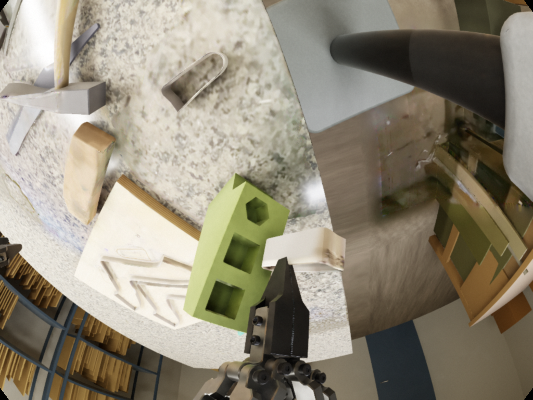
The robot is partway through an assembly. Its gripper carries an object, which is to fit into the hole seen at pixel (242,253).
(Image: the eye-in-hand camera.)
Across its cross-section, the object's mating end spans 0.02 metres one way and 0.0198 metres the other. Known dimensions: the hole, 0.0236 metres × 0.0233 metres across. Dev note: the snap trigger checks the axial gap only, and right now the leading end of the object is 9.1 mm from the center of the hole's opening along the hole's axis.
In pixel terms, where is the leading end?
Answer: (267, 256)

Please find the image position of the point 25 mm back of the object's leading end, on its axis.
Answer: (293, 254)

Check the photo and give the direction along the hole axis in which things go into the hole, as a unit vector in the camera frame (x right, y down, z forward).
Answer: [-0.57, 0.25, 0.79]

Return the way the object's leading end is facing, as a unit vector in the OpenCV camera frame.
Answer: [-0.66, 0.23, 0.72]

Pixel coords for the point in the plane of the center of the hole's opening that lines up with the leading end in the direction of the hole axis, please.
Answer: (260, 256)

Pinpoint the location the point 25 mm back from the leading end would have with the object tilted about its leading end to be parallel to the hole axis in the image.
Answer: (290, 254)

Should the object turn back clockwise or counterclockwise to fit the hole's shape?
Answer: clockwise

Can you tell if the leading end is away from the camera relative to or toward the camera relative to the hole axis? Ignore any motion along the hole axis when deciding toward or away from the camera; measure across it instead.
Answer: Away

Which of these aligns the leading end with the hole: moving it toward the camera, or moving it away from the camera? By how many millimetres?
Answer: Toward, 15.4 mm

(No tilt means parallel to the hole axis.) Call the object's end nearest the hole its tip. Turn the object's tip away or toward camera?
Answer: away

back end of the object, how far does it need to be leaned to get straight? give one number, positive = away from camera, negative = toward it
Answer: -7°

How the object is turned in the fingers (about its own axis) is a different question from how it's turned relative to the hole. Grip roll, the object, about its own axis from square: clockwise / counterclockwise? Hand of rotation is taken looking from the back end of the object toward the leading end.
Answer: Counterclockwise

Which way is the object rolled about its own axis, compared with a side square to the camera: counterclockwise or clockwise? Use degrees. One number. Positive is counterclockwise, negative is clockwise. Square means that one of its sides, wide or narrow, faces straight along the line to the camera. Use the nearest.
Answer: -19

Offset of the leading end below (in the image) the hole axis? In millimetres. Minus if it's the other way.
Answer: 3.8

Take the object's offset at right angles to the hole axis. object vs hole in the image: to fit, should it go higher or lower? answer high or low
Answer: high
